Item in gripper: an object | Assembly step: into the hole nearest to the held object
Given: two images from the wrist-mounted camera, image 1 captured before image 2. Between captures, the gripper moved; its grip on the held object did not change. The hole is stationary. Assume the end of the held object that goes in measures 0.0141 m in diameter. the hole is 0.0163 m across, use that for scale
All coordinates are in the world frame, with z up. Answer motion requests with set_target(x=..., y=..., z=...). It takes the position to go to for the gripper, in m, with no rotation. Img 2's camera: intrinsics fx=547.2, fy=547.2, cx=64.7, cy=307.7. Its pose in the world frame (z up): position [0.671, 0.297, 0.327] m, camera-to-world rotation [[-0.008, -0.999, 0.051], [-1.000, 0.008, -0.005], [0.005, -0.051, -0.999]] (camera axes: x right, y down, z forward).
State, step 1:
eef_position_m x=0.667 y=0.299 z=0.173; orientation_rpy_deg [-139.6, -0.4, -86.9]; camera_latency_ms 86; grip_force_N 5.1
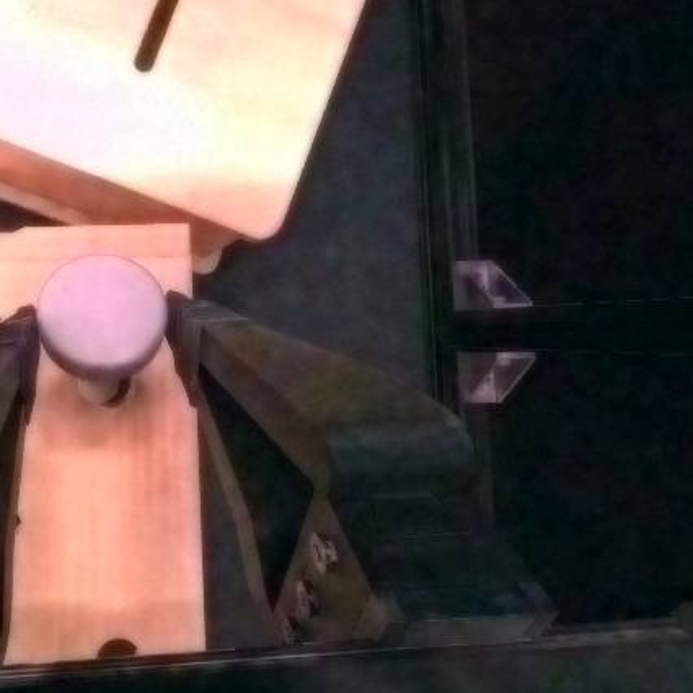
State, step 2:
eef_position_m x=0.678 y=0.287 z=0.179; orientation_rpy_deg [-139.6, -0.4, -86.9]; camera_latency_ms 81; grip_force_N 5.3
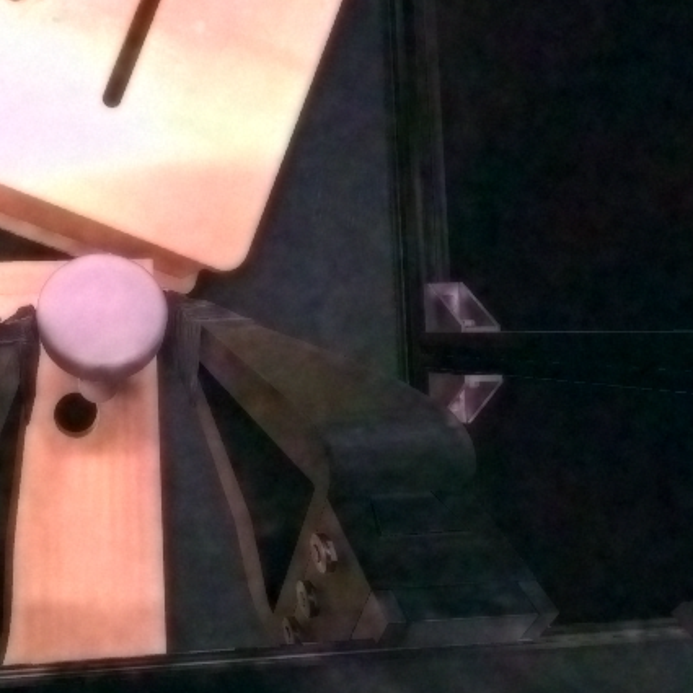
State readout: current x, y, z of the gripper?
x=0.678 y=0.287 z=0.179

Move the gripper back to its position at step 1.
set_target(x=0.667, y=0.299, z=0.173)
